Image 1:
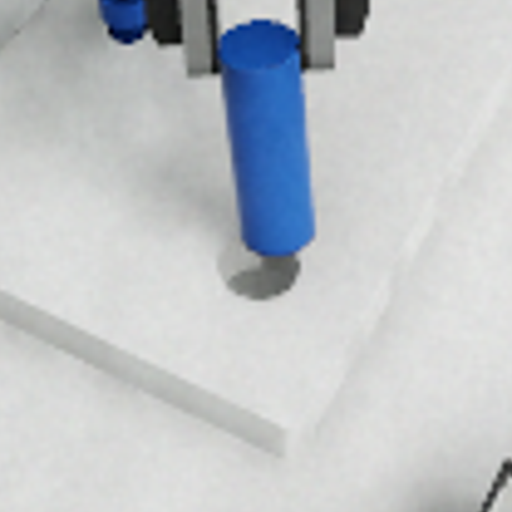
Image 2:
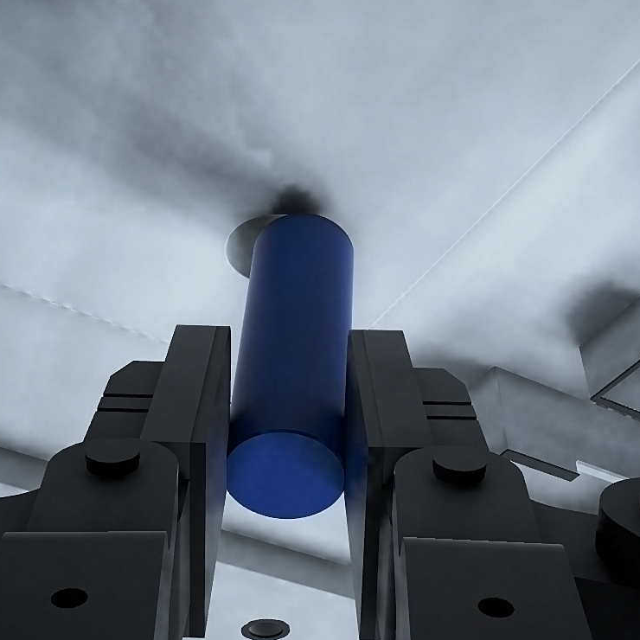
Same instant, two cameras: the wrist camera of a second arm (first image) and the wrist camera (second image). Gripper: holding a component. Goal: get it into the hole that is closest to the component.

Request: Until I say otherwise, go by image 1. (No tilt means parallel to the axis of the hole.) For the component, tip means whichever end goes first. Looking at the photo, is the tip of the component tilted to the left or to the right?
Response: To the right.
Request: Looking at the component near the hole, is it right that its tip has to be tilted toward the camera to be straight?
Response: No
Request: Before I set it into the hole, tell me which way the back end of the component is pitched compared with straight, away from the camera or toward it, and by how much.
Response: Away from the camera by 12°
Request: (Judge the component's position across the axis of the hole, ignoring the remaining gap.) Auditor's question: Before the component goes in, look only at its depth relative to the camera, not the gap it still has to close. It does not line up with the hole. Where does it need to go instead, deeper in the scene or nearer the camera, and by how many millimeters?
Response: Nearer the camera, 5.0 mm
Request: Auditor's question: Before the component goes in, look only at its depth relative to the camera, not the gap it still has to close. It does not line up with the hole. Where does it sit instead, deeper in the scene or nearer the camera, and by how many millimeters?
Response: Deeper in the scene, 5.0 mm
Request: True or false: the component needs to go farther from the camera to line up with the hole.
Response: False
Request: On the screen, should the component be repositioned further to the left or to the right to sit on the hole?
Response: It should be repositioned further to the left.
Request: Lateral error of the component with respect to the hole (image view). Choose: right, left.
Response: Right
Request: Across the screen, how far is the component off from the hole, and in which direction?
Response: 3.9 mm to the right
